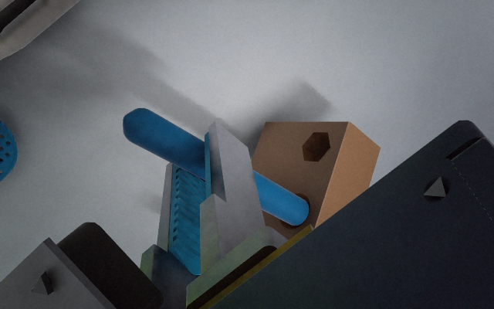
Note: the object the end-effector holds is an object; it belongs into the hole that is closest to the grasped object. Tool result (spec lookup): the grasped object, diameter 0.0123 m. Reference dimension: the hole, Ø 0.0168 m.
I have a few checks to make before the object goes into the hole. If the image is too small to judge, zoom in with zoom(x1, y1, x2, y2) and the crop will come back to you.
zoom(230, 160, 330, 260)
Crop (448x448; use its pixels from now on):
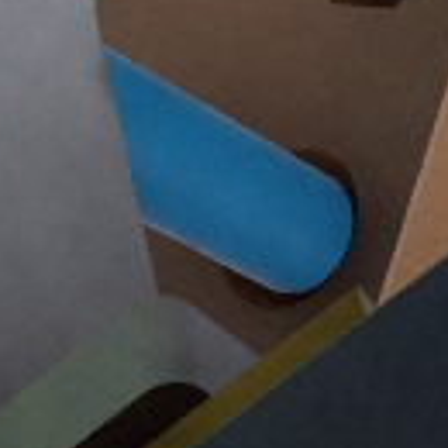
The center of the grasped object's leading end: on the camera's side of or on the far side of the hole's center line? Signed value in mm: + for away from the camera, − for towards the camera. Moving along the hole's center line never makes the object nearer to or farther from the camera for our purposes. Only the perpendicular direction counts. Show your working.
Leading end at [302, 233], hole at [287, 228]
Gap along the axis ≈ 1.1 mm
Pushed straight in, it lands at [308, 237]
Its miss has a component of 22.8 px towards the camera
Scale that way ≈ 7.46 px/mm
Offset = 22.8 / 7.46 = 3.1 mm
So: -3.1
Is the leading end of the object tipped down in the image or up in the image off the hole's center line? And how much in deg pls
Up, 1 degree
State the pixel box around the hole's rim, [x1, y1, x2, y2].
[220, 148, 357, 309]
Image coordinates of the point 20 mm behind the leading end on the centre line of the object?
[175, 164]
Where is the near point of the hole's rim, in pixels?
[343, 261]
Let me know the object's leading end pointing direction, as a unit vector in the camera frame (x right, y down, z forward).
[0.64, 0.39, 0.66]
